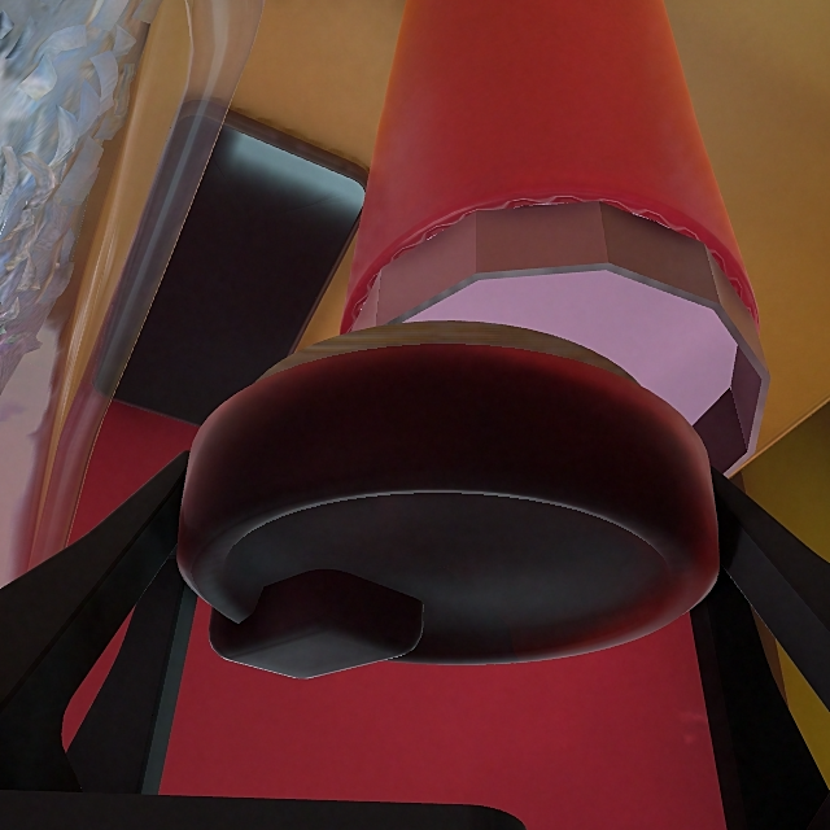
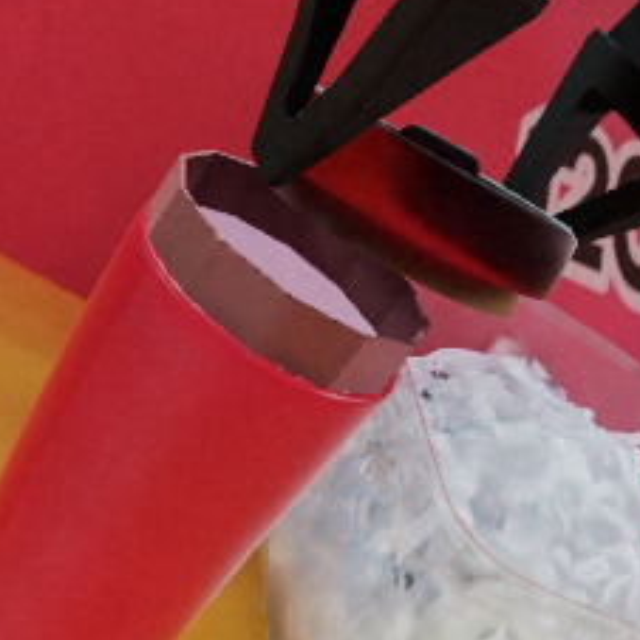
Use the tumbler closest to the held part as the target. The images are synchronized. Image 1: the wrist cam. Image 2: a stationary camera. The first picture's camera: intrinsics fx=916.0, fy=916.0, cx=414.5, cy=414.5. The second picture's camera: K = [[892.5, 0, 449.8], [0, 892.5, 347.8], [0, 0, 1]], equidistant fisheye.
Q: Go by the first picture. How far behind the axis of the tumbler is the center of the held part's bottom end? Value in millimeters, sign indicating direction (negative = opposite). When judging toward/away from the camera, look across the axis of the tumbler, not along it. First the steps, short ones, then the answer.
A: The first picture: leading end at (446, 445), tumbler at (548, 428)
The second picture: leading end at (389, 245), tumbler at (307, 242)
Let g be the gap along the axis, d the offset away from the first picture's camera, and s the offset to the right in the first picture
s ≈ -18.2 mm
In the first picture it looks 1.6 mm out along the axis: 0.76 g + 0.65 d + 0.05 s = 1.6
In the second picture it looks 17.7 mm across the axis (right is positive): -0.75 d - 0.66 s = 17.7
Solving: g = 9.8 mm, d = -7.6 mm
=> -7.6
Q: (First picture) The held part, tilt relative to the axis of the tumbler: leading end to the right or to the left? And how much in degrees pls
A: 1° right
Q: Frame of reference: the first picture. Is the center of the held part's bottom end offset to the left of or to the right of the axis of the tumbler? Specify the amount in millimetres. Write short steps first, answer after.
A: Leading end at (446, 445), tumbler at (548, 428)
Gap along the axis ≈ 9.6 mm
Pushed straight in, it lands at (447, 403)
Its miss has a component of 101.0 px to the left
Scale that way ≈ 5.53 px/mm
Offset = 101.0 / 5.53 = 18.3 mm
=> 18.3 mm left
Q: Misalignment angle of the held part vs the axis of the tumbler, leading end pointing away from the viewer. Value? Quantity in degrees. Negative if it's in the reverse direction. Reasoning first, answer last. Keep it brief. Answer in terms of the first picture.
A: Leading end at (446, 445)
30 mm back along its center line: (442, 614)
If it were straight, that would be at (443, 598)
The difference has a component of 19.7 px away from the viewer
At about 3.37 px/mm, that's 19.7 / 3.37 = 5.8 mm
Its tail end leans asin(5.8 / 30) = 11° that way, so its leading end points toward the viewer
=> -11
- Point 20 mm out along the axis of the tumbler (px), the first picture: (555, 517)
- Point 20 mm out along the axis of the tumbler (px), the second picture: (353, 179)
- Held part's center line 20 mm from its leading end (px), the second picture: (427, 178)
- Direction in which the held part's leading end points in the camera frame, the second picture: [-0.49, 0.85, 0.19]
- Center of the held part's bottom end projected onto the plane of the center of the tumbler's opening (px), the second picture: (367, 273)
